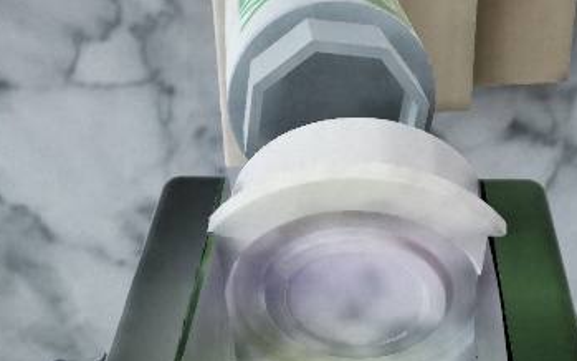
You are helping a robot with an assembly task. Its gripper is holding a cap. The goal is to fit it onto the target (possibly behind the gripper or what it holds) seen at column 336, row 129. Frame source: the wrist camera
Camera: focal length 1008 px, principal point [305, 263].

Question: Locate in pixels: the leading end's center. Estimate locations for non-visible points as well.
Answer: [357, 217]
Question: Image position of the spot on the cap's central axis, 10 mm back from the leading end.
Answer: [355, 284]
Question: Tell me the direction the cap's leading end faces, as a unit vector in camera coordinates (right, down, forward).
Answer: [0.06, -0.72, 0.69]
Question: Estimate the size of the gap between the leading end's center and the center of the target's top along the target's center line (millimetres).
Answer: 18.4
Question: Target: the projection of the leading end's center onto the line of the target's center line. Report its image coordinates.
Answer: [352, 192]
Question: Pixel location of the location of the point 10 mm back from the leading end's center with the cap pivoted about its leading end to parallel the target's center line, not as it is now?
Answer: [369, 262]
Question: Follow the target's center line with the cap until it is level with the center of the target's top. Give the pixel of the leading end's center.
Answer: [340, 151]
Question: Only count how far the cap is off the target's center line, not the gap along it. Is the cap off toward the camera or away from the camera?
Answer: away from the camera
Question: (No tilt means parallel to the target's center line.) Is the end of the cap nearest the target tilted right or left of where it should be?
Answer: right
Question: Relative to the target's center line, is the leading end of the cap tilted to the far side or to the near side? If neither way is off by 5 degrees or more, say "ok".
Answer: Near side
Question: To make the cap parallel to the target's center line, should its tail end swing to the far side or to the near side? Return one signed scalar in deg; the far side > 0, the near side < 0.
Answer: -14
